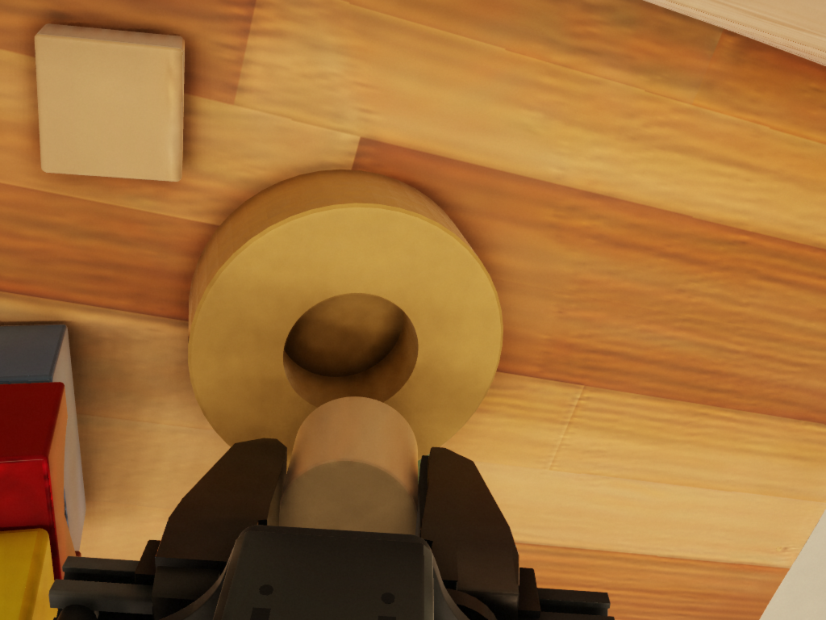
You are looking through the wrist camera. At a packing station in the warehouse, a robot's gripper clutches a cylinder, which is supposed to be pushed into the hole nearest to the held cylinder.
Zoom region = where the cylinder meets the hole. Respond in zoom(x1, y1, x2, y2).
zoom(160, 200, 530, 570)
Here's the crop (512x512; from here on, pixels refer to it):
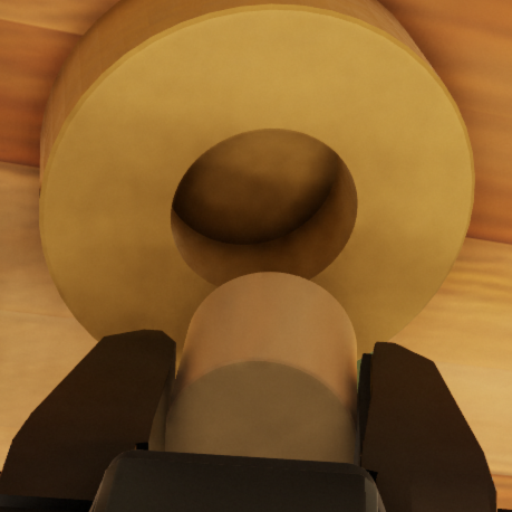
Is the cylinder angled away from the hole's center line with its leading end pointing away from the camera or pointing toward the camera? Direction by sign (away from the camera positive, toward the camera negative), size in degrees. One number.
9
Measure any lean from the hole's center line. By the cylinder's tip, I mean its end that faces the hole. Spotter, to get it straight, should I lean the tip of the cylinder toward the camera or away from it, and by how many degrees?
Toward the camera, 9°
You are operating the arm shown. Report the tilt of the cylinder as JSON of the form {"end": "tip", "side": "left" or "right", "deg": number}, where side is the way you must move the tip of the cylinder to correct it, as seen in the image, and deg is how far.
{"end": "tip", "side": "left", "deg": 11}
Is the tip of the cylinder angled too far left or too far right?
Too far right
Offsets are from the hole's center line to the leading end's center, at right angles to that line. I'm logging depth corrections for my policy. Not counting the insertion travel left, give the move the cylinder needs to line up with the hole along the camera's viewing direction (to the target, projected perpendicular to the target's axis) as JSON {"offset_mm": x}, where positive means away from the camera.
{"offset_mm": -16.1}
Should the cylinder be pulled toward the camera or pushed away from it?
pulled
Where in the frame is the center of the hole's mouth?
(265, 214)
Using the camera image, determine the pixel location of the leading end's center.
(271, 347)
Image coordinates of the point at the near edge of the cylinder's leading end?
(251, 271)
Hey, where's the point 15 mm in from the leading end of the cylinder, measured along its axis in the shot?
(266, 394)
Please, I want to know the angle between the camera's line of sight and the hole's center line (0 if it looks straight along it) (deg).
31°
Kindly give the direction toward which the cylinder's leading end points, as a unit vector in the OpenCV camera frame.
[0.00, -0.35, 0.94]
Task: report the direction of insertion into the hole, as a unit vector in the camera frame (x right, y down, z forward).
[-0.22, -0.44, 0.87]
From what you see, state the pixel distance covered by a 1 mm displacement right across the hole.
5.7
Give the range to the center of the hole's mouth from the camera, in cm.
21.6 cm
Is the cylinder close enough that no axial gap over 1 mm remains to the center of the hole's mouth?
No
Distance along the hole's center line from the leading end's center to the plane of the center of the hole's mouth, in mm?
16.2 mm
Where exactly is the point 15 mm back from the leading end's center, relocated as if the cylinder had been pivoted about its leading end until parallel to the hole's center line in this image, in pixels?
(286, 401)
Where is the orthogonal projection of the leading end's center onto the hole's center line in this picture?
(280, 261)
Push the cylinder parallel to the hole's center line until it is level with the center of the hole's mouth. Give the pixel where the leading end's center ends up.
(257, 295)
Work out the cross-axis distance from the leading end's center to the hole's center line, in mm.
17.0 mm
